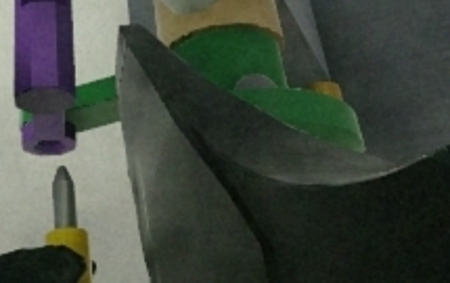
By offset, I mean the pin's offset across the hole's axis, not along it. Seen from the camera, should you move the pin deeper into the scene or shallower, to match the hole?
Shallower

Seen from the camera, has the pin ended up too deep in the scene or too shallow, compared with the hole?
Too deep

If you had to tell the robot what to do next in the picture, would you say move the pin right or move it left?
I'd say move it left.

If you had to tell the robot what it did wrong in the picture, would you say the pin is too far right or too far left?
I'd say it's too far right.

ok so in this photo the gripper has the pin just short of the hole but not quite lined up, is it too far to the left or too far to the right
too far to the right
